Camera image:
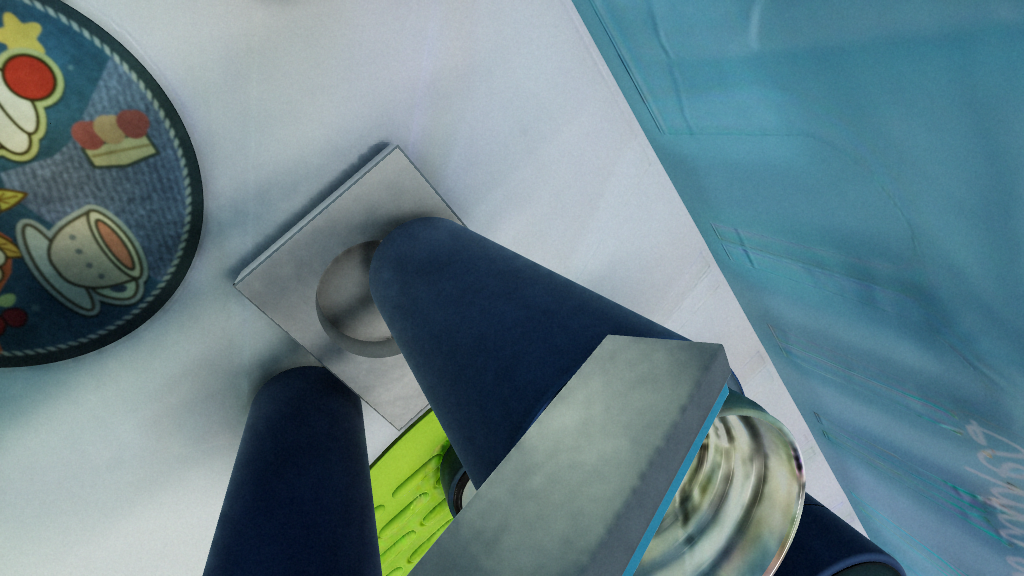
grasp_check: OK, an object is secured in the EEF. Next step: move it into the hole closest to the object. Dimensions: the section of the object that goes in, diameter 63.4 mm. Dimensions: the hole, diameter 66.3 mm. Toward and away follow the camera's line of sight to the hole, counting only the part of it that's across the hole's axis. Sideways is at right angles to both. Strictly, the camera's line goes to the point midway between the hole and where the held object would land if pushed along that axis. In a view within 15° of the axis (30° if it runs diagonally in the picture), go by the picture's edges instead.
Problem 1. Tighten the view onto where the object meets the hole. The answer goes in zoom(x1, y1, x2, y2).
zoom(270, 140, 620, 490)
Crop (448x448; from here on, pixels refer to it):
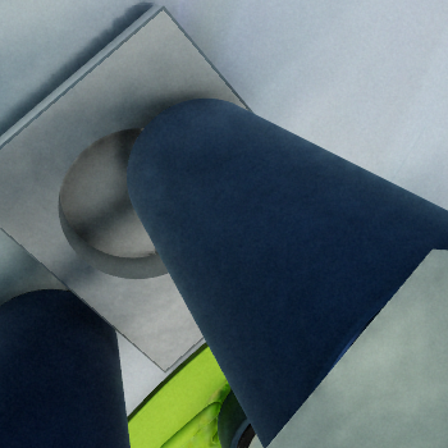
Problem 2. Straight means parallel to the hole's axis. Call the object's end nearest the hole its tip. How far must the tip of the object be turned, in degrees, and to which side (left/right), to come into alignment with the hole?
4 degrees, right
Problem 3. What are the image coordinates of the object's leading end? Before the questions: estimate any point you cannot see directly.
(203, 173)
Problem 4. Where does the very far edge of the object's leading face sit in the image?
(232, 235)
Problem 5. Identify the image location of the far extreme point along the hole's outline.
(175, 270)
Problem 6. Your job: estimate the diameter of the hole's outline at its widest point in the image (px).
162
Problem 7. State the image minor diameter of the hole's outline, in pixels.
150
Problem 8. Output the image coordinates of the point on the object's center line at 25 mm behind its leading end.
(219, 188)
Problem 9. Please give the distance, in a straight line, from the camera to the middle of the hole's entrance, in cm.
29.8 cm
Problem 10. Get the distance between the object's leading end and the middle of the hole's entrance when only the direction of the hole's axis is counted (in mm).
7.3
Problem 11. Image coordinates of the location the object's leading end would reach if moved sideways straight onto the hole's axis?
(143, 210)
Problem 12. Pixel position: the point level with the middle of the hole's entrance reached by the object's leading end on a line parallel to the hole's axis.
(200, 169)
